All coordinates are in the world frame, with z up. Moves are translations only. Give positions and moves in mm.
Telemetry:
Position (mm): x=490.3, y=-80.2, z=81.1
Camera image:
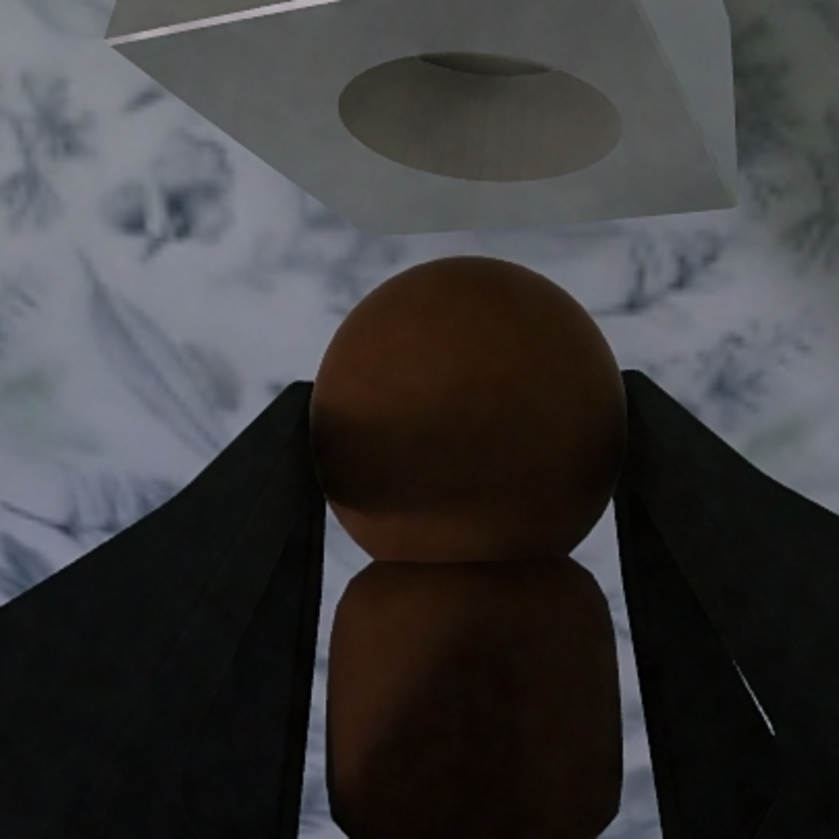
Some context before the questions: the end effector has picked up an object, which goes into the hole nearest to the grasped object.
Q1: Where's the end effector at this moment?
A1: x=490.3, y=-80.2, z=81.1
